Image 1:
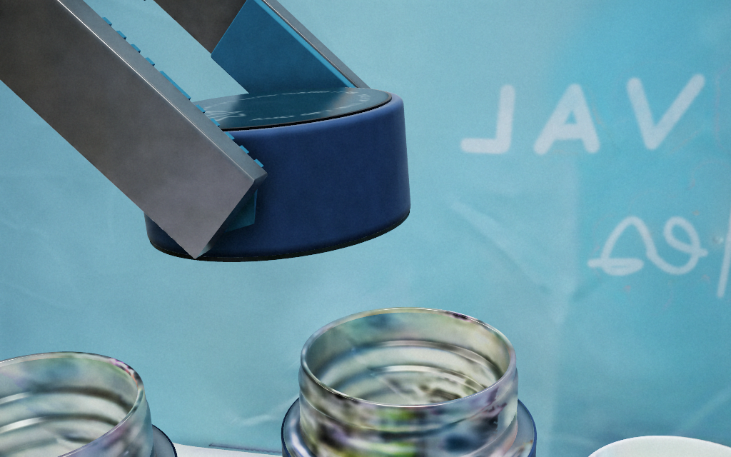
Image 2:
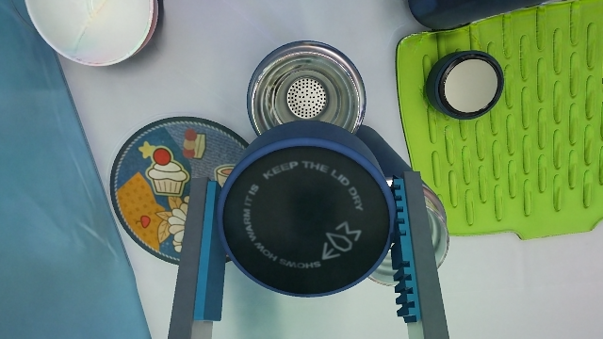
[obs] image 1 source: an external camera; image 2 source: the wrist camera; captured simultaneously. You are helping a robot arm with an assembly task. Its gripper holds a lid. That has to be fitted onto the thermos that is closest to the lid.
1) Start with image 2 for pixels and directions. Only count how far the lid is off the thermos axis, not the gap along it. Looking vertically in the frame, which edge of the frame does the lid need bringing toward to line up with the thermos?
The top edge

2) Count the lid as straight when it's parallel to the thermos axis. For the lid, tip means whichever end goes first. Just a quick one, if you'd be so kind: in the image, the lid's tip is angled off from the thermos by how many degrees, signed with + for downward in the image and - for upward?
-4°

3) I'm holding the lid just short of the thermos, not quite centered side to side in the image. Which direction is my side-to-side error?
Rightward.

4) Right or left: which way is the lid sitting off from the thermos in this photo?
right

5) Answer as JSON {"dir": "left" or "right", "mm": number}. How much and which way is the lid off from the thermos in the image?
{"dir": "right", "mm": 1.5}
